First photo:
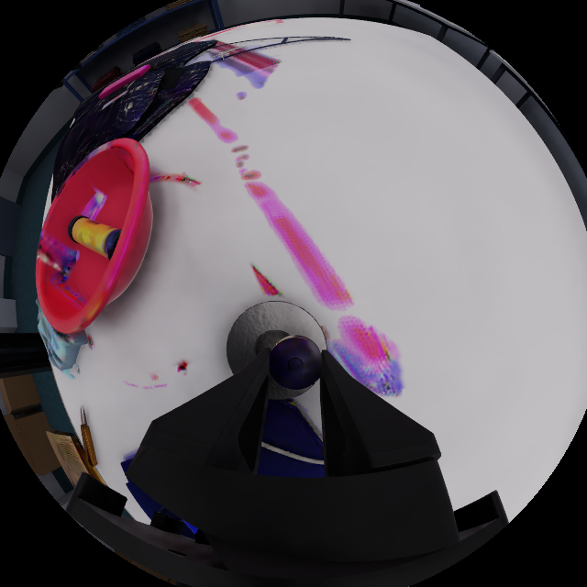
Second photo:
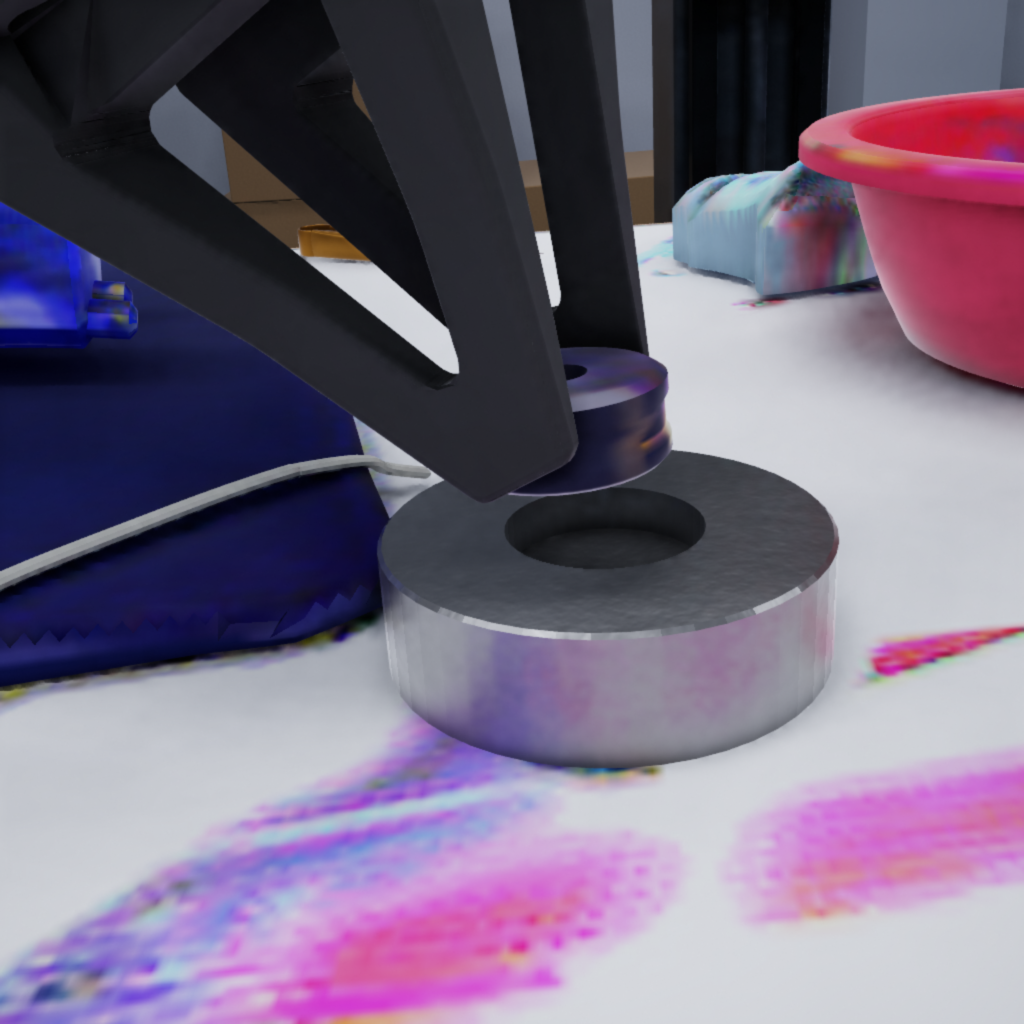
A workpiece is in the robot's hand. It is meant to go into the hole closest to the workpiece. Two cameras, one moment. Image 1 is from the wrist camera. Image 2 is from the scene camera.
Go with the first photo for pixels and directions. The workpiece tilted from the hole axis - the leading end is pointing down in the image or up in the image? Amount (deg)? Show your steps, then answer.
Leading end at (296, 359)
10 mm back along its center line: (295, 364)
If it were straight, that would be at (295, 363)
The difference has a component of 1.1 px down in the image
At about 1.91 px/mm, that's 1.1 / 1.91 = 0.6 mm
Its rear end leans asin(0.6 / 10) = 3° that way, so its leading end points up in the image
Final answer: Up, 3°
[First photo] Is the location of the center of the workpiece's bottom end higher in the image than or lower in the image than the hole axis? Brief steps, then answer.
Leading end at (296, 359), hole at (275, 352)
Gap along the axis ≈ 14.7 mm
Pushed straight in, it lands at (296, 354)
Its miss has a component of 1.8 px down in the image
Scale that way ≈ 1.58 px/mm
Offset = 1.8 / 1.58 = 1.1 mm
Final answer: Lower
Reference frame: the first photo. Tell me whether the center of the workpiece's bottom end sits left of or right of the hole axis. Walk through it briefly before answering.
Leading end at (296, 359), hole at (275, 352)
Gap along the axis ≈ 14.7 mm
Pushed straight in, it lands at (296, 354)
Its miss has a component of 21.0 px right
Scale that way ≈ 1.62 px/mm
Offset = 21.0 / 1.62 = 13.0 mm
Final answer: Right
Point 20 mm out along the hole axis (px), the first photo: (271, 358)
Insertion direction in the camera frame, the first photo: [0.03, 0.10, 0.99]
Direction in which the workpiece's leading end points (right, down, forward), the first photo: [0.03, 0.04, 1.00]
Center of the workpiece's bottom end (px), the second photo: (564, 459)
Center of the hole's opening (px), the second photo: (604, 525)
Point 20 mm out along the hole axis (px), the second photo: (600, 389)
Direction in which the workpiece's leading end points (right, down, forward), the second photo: [0.11, 0.92, 0.36]
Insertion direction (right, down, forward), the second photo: [0.06, 0.92, 0.39]
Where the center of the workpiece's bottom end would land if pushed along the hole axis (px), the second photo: (568, 562)
